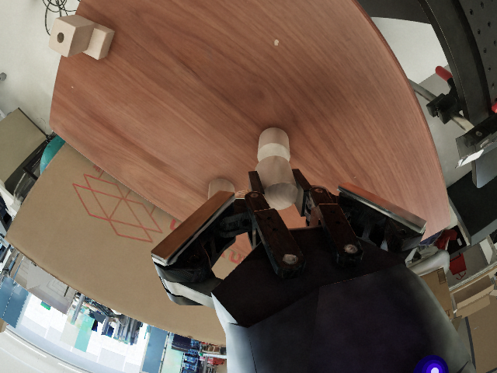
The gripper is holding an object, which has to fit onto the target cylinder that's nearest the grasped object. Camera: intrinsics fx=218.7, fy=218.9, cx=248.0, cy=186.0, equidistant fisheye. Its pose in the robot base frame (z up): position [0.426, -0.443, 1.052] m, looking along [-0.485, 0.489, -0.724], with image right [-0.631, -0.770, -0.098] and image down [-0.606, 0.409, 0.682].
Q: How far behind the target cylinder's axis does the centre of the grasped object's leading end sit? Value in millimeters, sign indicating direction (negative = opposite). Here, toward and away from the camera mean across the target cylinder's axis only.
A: -1.9

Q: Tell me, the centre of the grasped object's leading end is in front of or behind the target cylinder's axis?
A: In front
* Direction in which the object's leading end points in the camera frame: [-0.09, -0.70, 0.71]

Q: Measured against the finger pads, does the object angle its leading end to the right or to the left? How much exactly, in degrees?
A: 0 degrees
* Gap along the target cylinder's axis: 19.9 mm
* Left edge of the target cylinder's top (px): (257, 157)

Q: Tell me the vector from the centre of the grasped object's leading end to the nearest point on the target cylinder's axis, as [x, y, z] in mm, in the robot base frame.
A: [-1.8, 0.7, 0.0]
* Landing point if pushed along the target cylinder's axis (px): (273, 155)
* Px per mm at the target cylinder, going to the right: 1.1

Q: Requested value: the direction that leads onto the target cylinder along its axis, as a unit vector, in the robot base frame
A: [0.00, 0.00, -1.00]

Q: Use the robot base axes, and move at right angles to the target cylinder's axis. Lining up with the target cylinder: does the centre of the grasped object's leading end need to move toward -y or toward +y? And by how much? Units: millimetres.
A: 0.7 mm +y

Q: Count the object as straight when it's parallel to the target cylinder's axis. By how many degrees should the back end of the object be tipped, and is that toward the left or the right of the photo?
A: 10°, toward the left.

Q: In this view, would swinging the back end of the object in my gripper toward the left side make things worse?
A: No
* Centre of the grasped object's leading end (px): (272, 169)
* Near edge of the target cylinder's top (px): (273, 143)

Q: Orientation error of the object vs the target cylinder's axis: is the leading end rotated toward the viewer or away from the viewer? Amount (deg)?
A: 2 degrees toward

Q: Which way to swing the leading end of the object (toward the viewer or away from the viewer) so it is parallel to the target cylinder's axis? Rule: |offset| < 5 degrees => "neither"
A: neither
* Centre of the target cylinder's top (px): (273, 157)

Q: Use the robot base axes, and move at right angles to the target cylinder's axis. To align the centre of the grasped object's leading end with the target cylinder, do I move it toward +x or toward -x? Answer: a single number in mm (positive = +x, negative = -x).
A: -1.8
